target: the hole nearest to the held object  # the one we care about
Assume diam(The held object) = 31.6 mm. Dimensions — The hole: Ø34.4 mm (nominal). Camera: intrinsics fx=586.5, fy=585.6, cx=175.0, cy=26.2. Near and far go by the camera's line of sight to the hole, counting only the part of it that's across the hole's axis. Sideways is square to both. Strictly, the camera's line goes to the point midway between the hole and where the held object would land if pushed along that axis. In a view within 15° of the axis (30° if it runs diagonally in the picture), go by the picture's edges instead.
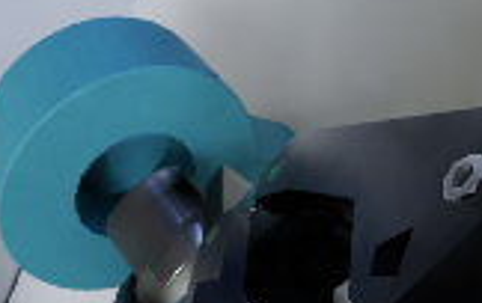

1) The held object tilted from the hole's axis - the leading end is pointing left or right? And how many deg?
left, 9.8°
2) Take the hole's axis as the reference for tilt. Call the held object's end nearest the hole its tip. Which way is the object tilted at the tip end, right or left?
Left
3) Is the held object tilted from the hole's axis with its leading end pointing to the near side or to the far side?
near side
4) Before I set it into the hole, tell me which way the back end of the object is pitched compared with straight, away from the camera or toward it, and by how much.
Away from the camera by 22.3°
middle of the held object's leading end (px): (144, 200)
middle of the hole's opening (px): (137, 187)
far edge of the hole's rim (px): (158, 225)
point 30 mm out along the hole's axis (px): (183, 269)
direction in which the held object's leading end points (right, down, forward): [-0.63, -0.58, 0.51]
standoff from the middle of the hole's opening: 5 mm
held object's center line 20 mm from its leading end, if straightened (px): (174, 255)
